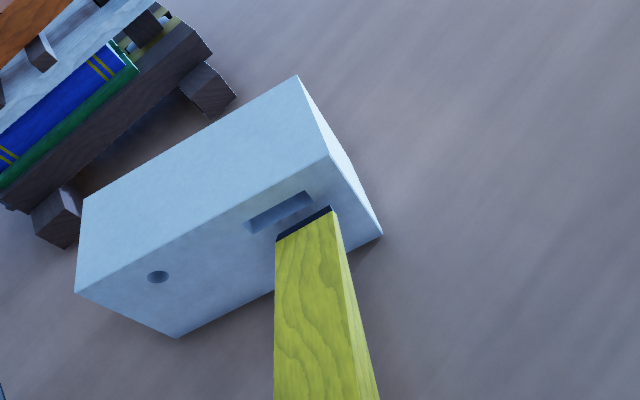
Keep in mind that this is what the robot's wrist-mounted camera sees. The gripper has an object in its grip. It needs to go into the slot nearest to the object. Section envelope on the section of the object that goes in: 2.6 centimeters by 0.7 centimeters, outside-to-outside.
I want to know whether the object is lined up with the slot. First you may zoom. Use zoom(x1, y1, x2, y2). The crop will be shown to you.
zoom(160, 50, 510, 400)
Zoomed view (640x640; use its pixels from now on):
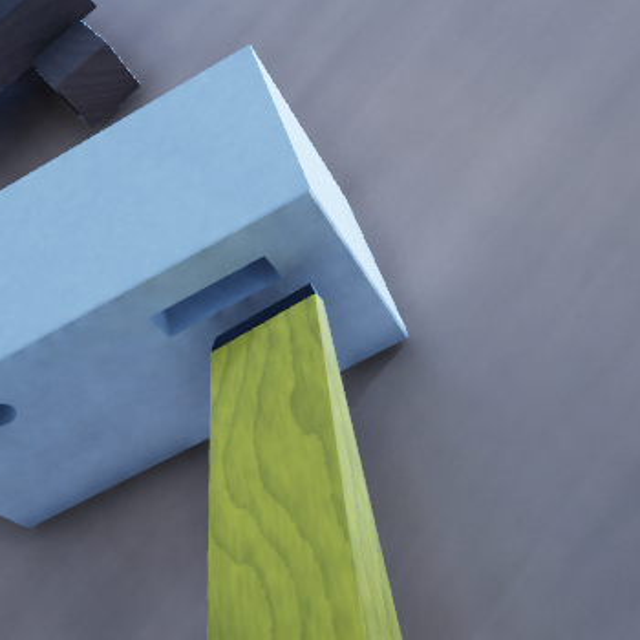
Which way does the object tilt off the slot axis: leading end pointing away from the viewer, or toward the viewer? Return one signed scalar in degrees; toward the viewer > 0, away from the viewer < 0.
-9
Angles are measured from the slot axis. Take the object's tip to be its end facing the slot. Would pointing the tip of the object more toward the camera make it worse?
No
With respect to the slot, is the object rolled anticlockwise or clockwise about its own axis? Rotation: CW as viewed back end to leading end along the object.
Anticlockwise
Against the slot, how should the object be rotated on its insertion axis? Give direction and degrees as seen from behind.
Clockwise 7°
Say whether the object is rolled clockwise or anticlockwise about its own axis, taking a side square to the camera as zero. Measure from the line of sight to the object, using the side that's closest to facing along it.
Anticlockwise
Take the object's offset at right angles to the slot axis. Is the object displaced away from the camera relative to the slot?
Yes
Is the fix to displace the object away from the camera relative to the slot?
No
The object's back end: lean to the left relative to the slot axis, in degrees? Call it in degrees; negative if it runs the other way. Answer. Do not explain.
8
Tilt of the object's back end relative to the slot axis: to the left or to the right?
Left
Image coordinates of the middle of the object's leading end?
(264, 311)
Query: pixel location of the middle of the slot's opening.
(215, 298)
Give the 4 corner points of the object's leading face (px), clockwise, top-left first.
(214, 335), (310, 280), (315, 285), (219, 340)
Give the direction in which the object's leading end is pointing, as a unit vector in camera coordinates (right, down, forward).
[-0.10, -0.64, 0.76]
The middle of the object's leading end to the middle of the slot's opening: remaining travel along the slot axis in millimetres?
5.0 mm
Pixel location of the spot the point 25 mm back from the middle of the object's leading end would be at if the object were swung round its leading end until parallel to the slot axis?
(296, 411)
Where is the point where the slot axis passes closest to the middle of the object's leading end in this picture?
(220, 315)
